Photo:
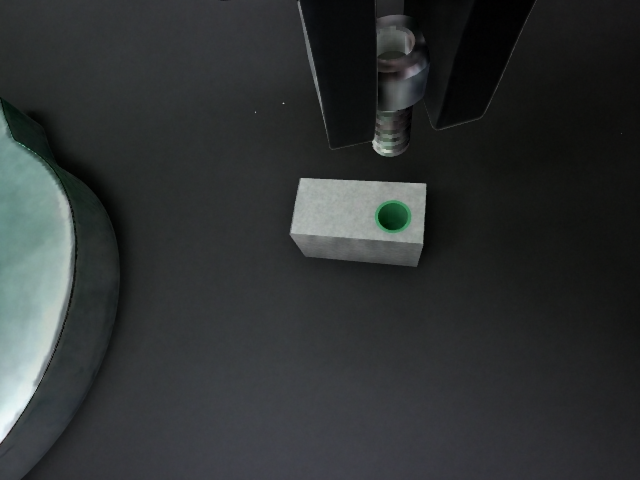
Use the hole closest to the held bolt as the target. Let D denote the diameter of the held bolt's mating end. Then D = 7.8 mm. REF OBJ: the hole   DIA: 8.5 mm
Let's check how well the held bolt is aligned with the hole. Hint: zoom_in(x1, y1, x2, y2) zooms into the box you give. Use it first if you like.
zoom_in(280, 0, 560, 280)
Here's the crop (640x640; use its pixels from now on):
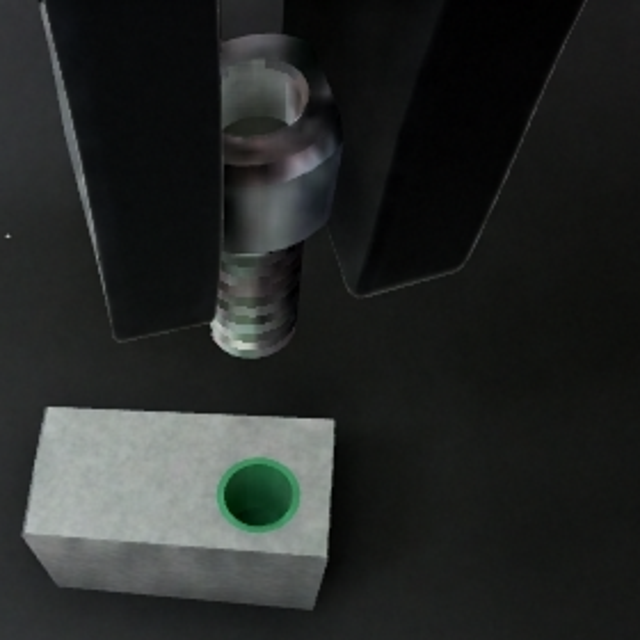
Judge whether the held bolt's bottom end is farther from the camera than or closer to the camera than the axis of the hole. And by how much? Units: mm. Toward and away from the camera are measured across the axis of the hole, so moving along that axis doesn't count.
3.8 mm farther
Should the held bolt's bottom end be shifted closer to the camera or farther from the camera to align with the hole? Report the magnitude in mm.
3.8 mm closer
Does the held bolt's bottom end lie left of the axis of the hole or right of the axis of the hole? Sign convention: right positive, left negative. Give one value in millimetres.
-1.1
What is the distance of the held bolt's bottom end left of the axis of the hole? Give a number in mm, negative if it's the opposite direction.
1.1
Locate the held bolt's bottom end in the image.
[253, 321]
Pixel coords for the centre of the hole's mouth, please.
[258, 494]
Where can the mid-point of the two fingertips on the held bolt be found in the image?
[251, 202]
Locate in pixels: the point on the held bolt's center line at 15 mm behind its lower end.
[254, 201]
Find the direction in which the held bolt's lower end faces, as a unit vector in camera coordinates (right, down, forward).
[0.18, 0.34, 0.92]
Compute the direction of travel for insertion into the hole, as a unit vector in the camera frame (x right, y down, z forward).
[0.17, 0.34, 0.93]
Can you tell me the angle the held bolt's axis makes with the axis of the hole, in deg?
0
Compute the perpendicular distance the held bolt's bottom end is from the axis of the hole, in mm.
3.9
